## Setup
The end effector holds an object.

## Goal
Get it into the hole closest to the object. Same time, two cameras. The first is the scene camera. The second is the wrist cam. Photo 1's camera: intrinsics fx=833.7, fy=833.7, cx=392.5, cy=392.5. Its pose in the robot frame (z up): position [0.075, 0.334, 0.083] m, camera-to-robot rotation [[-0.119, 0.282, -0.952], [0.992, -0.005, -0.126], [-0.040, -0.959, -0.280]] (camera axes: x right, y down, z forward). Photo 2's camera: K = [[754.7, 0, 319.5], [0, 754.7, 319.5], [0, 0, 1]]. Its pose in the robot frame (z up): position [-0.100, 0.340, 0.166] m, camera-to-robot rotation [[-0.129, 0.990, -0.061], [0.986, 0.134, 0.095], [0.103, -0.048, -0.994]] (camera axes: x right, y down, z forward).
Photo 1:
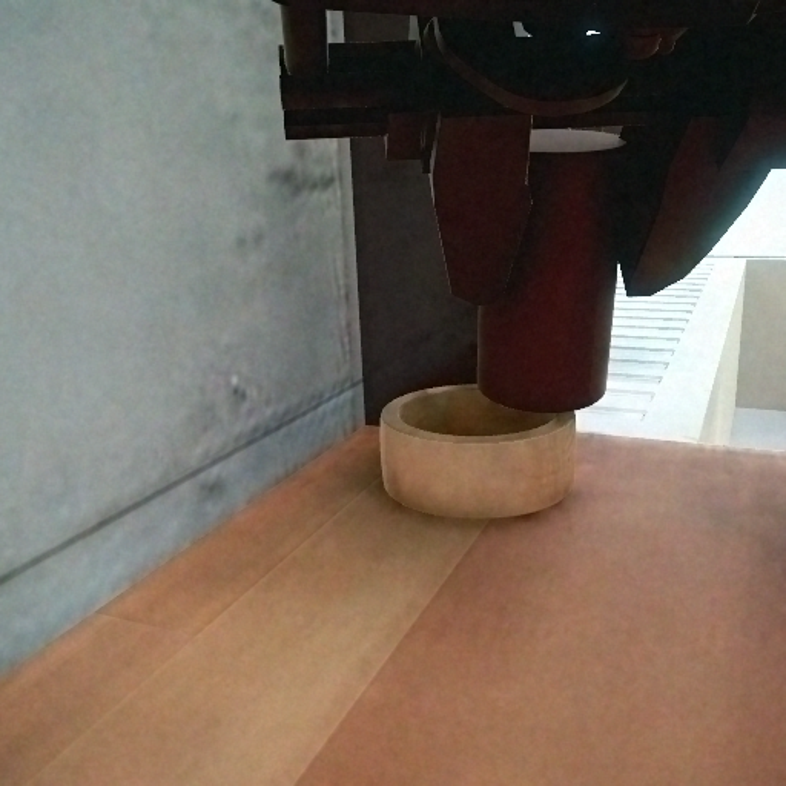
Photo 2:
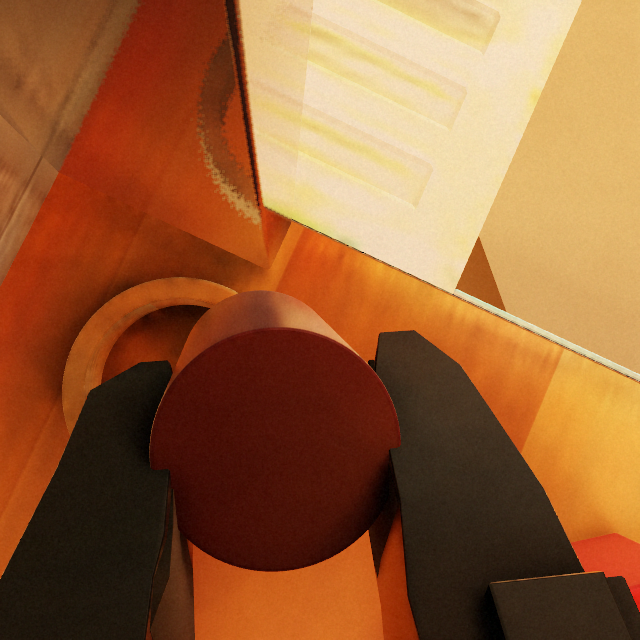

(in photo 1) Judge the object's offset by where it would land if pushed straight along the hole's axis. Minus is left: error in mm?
13.4 mm

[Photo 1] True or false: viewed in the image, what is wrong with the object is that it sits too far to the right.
True

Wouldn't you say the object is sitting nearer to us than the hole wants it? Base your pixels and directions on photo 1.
No

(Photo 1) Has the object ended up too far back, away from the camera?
Yes

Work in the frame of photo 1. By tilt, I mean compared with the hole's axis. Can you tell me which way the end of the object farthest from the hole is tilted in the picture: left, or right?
Right

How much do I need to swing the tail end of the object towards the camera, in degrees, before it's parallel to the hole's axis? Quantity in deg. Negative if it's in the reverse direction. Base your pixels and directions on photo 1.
-9

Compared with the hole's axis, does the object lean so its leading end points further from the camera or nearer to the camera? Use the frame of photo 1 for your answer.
Further
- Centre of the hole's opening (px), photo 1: [476, 409]
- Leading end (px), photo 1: [540, 385]
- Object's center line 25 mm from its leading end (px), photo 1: [547, 272]
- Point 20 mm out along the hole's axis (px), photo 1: [475, 315]
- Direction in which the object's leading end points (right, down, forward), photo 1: [0.03, 0.90, 0.43]
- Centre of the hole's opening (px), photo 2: [179, 391]
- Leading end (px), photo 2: [260, 368]
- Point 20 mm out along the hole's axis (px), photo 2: [168, 397]
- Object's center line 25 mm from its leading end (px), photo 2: [267, 399]
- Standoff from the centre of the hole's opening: 3.5 mm
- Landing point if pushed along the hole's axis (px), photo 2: [260, 367]
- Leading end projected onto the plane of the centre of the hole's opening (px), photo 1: [540, 401]

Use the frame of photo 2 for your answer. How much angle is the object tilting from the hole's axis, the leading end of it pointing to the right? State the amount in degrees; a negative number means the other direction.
-1

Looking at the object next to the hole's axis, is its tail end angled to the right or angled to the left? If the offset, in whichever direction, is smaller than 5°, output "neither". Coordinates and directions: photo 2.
neither
